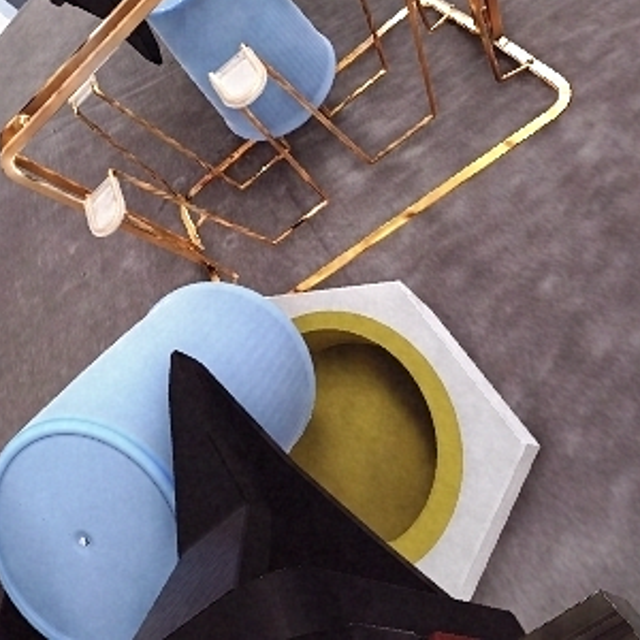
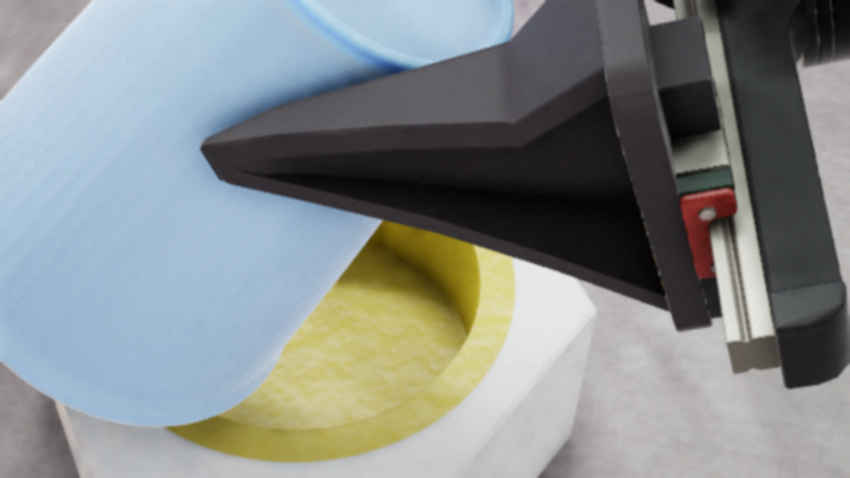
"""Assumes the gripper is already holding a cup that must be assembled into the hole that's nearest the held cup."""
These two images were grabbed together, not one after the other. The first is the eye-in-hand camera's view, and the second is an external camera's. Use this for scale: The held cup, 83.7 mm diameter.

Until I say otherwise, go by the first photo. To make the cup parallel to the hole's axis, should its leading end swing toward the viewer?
Yes

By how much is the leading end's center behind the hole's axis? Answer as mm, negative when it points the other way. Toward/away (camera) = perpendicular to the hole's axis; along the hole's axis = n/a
+38.4

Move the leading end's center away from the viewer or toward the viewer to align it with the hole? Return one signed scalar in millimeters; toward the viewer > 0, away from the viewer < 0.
+38.4

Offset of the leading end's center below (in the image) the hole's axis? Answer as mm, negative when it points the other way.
-15.3

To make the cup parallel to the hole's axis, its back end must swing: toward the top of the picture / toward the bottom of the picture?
Up

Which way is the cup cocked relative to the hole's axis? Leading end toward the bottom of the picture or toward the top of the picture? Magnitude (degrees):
Up, 24 deg
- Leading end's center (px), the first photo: [218, 375]
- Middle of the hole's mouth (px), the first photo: [325, 431]
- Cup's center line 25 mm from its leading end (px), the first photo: [200, 398]
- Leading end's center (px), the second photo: [122, 253]
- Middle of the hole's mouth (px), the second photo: [301, 276]
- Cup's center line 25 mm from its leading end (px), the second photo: [172, 193]
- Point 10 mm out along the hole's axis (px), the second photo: [300, 250]
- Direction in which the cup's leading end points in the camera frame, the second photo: [-0.55, 0.50, 0.66]
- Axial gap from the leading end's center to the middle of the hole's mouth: 29.4 mm
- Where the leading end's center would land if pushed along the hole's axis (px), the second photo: [137, 332]
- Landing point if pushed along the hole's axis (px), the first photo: [253, 383]

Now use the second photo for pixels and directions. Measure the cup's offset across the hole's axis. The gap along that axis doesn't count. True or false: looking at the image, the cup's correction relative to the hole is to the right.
True
